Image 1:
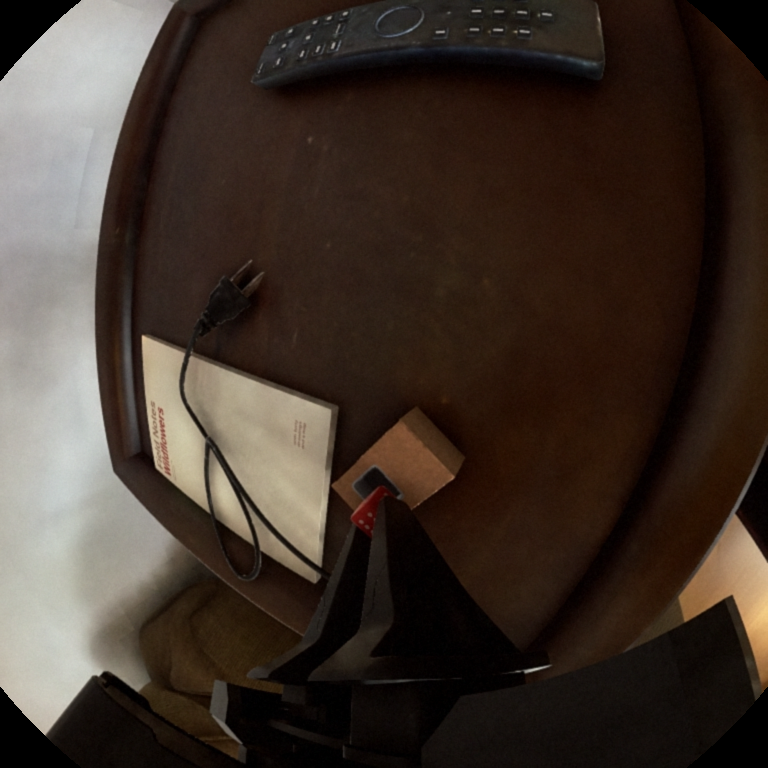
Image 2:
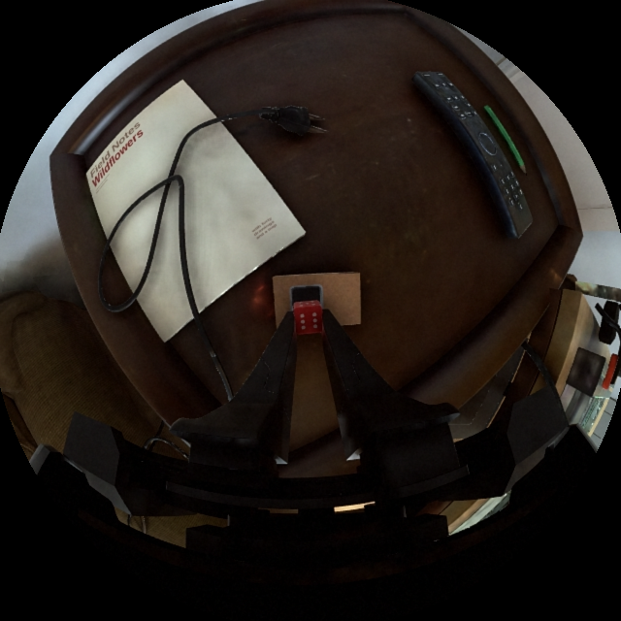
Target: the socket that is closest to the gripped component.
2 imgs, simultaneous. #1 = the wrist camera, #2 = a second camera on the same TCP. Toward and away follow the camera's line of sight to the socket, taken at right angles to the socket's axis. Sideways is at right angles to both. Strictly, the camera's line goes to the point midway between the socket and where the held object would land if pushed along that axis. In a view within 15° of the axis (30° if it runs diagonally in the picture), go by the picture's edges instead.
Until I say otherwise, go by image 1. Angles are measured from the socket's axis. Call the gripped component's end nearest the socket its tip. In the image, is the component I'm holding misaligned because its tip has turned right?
No
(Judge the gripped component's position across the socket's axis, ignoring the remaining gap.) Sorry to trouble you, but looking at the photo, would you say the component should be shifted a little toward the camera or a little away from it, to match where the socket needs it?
toward
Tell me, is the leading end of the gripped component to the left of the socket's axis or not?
no
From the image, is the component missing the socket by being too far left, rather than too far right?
No
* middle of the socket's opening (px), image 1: [377, 490]
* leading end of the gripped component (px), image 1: [385, 503]
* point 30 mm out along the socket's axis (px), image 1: [338, 530]
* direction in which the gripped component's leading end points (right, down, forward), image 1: [0.36, -0.26, 0.89]
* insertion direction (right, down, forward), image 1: [0.42, -0.20, 0.88]
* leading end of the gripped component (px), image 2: [307, 313]
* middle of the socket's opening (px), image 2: [306, 301]
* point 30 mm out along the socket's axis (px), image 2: [310, 312]
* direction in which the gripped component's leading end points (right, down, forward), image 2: [-0.07, -0.27, 0.96]
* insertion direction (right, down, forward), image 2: [-0.06, -0.19, 0.98]
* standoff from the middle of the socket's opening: 2 mm
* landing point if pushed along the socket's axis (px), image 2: [307, 312]
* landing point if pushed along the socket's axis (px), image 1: [386, 501]
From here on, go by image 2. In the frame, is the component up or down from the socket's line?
It's down from the line in the frame.
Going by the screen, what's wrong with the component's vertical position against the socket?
It's low
